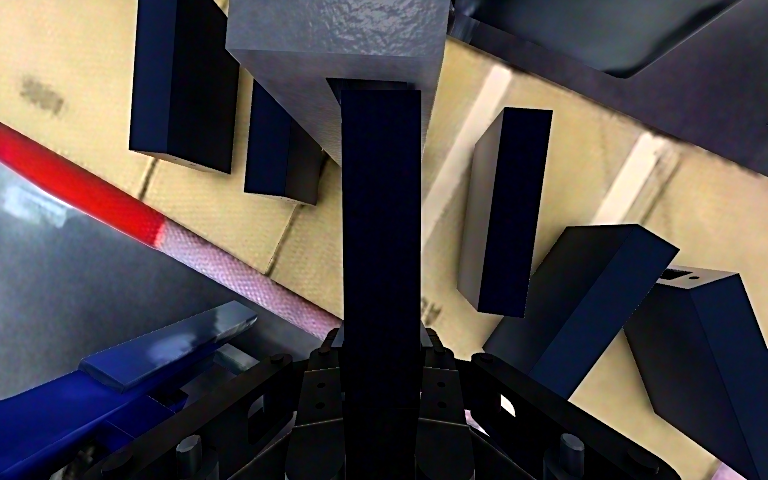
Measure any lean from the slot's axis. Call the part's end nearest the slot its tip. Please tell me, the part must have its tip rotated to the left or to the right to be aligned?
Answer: To the right.

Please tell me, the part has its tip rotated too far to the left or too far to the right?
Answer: Too far to the left.

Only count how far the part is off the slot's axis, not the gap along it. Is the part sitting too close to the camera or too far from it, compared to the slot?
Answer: Too close

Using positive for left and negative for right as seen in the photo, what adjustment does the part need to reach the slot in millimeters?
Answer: +3.0 mm

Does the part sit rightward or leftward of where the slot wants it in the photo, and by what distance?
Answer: Rightward, 3.0 mm

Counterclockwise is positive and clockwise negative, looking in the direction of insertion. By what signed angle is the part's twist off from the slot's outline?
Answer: -6°

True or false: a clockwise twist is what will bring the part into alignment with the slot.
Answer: False
